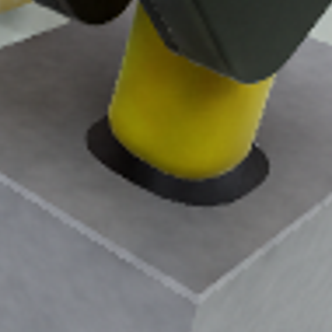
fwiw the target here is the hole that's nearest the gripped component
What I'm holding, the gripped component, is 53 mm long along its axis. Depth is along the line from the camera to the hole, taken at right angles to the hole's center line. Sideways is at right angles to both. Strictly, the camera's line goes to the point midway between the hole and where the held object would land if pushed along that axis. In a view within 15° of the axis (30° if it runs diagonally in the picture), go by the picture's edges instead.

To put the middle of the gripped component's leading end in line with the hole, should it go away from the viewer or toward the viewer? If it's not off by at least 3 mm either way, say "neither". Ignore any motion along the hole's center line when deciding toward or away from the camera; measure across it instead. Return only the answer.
neither

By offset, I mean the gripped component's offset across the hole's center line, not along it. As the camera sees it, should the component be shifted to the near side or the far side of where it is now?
the far side

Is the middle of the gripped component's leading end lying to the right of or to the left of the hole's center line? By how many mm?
Left, 0.5 mm
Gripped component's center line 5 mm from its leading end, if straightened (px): (180, 109)
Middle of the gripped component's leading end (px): (170, 155)
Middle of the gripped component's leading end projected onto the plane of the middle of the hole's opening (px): (169, 159)
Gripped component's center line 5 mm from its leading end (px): (184, 108)
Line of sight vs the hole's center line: 60.2°
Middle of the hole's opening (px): (176, 150)

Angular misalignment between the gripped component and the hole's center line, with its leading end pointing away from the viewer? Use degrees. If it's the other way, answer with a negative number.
-7.3

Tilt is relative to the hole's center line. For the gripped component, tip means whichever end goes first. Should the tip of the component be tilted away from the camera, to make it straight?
Yes
